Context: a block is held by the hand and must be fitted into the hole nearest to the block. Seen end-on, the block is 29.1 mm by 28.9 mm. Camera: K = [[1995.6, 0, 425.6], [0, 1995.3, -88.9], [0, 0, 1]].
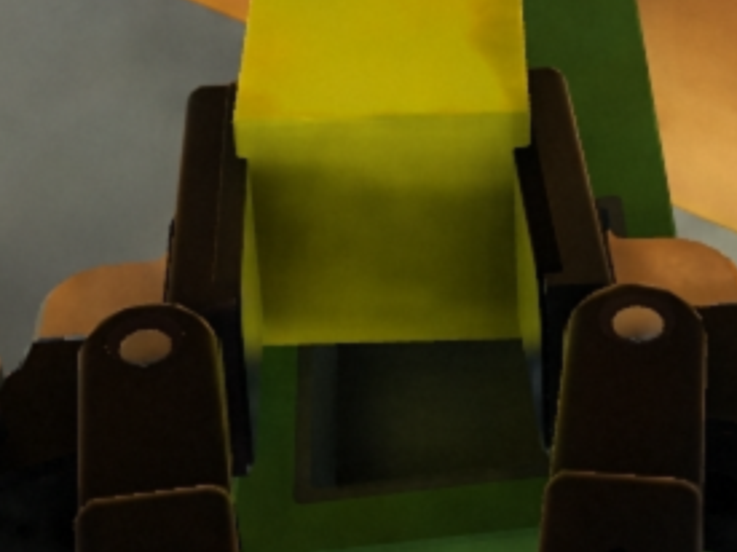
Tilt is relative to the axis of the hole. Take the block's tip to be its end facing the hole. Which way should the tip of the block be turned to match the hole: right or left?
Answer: Right
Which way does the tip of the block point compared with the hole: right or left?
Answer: Left
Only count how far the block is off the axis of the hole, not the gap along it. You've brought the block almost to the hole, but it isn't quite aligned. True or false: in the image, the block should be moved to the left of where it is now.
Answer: False
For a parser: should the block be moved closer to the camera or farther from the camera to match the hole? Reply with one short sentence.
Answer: It should be moved closer to the camera.
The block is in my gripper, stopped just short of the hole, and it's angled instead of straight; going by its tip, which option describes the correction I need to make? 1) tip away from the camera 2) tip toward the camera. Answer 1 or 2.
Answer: 1
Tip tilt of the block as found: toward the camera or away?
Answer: As found, the tip is tilted 7° toward the camera.
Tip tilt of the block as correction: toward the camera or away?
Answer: As correction, the tip should be tilted 7° away from the camera.
